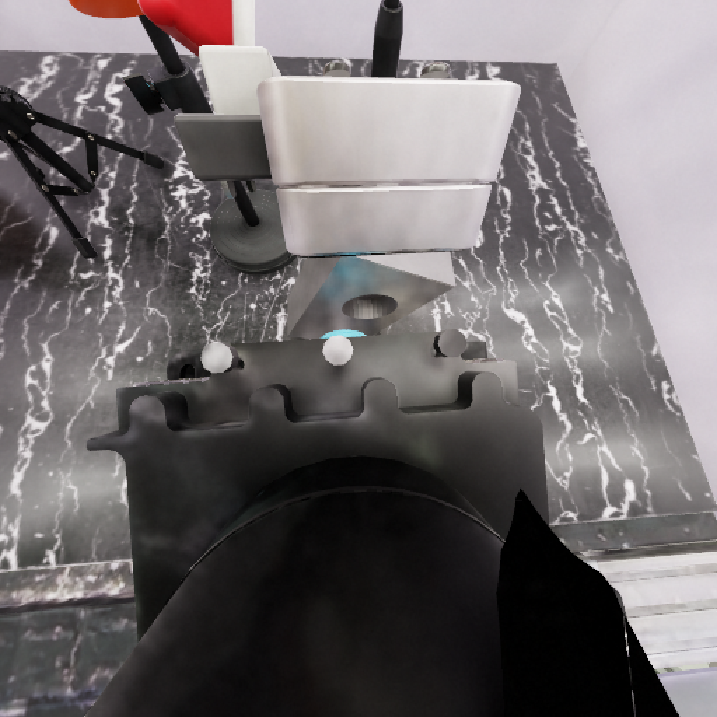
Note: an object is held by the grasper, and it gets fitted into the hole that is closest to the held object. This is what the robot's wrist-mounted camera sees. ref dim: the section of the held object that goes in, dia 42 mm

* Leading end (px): (343, 339)
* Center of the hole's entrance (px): (369, 308)
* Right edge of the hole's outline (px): (397, 306)
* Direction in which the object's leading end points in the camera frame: [-0.07, -0.94, 0.35]
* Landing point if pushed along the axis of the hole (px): (342, 306)
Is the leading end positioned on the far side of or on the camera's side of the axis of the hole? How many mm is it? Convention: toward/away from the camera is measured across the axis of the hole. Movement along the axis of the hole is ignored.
Can't tell exactly from this view: probably between 14 mm to the camera's side and 3 mm to the camera's side. I'd look again from closer, or from another side.
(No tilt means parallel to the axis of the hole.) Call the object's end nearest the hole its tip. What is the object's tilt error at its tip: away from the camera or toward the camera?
The tip is off by 8° away from the camera.
